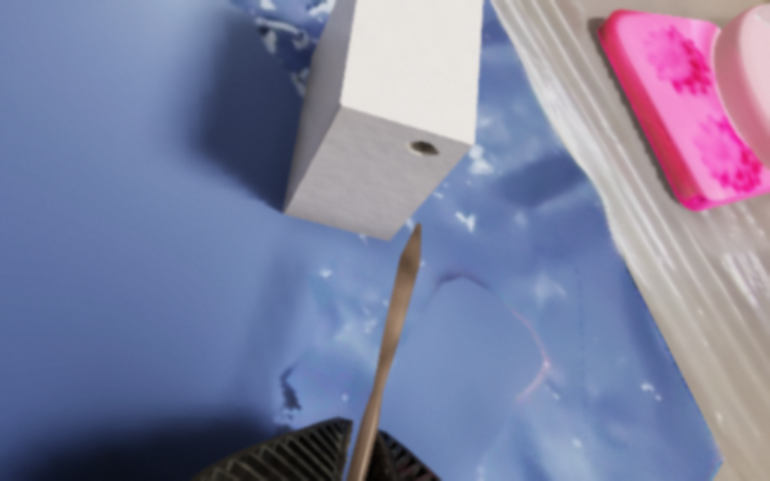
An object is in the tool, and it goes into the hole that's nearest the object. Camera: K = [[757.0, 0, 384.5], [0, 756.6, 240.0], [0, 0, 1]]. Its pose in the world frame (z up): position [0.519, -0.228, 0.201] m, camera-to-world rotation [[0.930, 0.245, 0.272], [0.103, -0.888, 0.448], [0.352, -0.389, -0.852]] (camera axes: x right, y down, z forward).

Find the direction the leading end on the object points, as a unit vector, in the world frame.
[0.13, 0.99, 0.02]
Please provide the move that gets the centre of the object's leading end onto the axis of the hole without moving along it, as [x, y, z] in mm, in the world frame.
[-5.6, 0.0, 12.1]
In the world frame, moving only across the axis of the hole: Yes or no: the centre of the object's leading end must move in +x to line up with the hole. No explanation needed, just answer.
No
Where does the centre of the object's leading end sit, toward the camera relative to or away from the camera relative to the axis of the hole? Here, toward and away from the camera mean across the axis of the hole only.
Away
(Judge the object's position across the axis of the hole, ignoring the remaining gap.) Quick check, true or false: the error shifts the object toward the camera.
False
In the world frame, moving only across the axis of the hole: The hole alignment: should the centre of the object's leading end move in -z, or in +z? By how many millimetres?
+z, 12.1 mm
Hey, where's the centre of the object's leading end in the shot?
[419, 223]
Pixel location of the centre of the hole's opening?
[421, 148]
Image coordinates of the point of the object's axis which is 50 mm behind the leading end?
[370, 421]
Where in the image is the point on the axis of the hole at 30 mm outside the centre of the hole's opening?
[410, 262]
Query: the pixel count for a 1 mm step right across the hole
4.2
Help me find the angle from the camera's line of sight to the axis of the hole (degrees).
56°
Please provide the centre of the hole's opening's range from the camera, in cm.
18.1 cm
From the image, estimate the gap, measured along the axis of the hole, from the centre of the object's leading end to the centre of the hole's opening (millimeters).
13.1 mm
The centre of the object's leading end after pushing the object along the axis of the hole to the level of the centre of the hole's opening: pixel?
[423, 178]
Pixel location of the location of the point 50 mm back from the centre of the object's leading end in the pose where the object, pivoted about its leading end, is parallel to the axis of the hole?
[399, 427]
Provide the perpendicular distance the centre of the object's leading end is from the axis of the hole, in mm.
13.3 mm
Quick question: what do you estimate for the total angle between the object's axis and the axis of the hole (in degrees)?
7°
